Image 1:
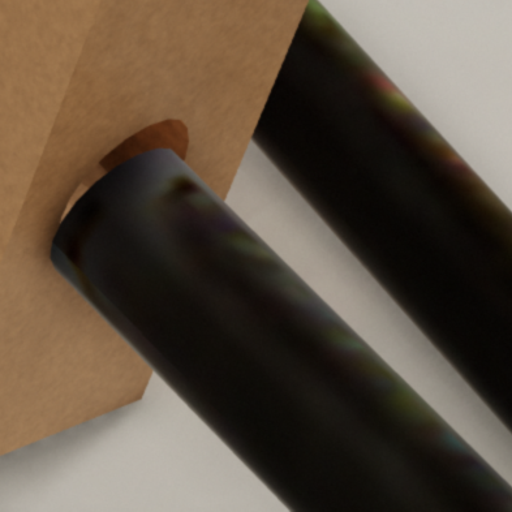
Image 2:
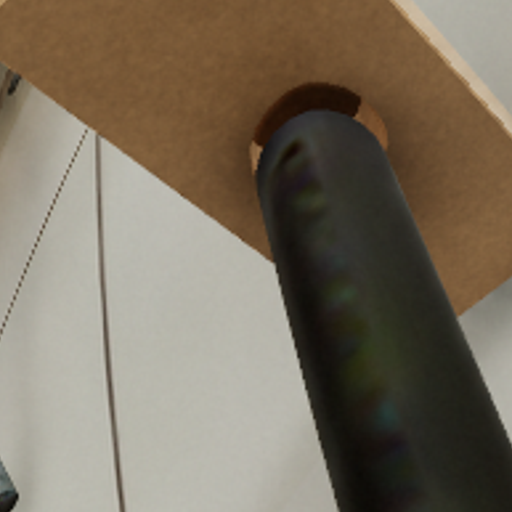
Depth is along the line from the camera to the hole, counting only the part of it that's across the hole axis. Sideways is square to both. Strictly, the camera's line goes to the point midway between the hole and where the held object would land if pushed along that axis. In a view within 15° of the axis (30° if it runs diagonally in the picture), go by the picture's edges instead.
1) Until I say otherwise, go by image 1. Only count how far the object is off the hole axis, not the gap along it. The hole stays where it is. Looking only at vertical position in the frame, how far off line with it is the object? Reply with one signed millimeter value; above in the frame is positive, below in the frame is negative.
-2.8 mm

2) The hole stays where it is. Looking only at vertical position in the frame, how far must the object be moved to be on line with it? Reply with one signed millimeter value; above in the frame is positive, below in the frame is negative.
+2.8 mm
